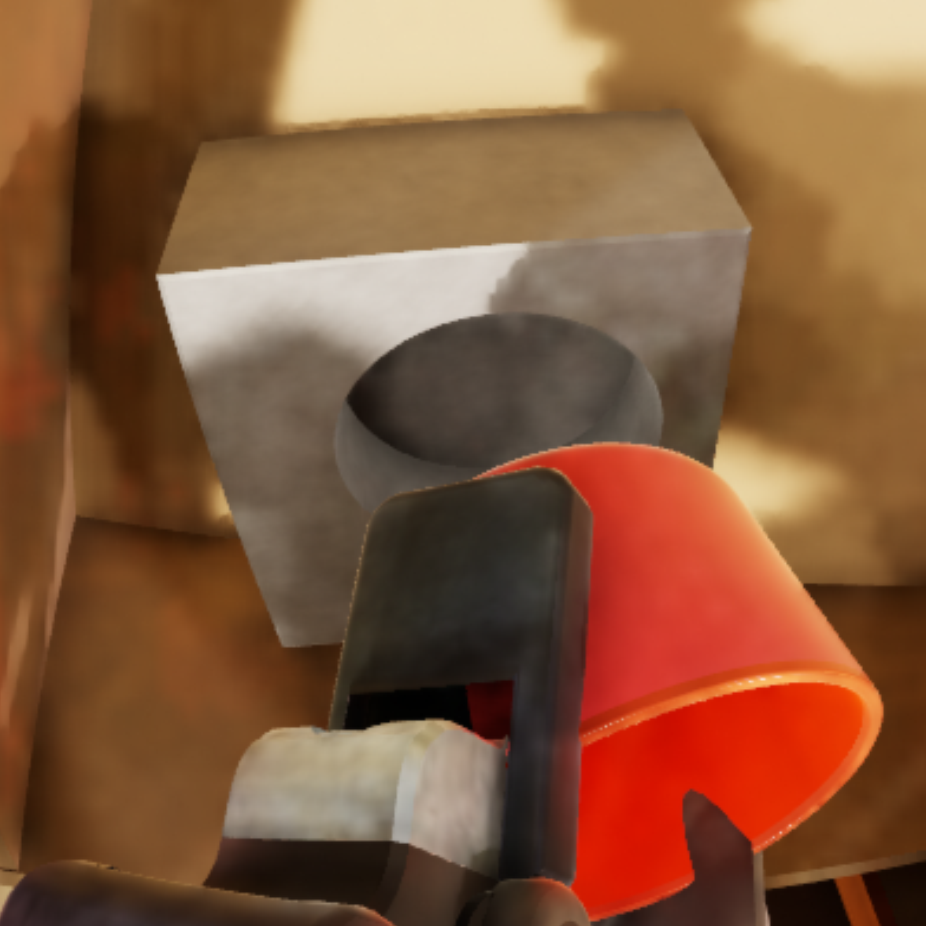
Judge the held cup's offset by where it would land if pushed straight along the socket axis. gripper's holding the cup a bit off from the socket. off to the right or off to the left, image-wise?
to the right
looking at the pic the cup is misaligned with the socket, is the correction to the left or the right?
to the left
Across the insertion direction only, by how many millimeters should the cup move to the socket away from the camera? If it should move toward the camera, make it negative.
+16.7 mm
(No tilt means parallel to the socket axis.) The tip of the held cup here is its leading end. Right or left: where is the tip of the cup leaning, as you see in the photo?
left
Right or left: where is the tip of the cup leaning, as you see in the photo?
left
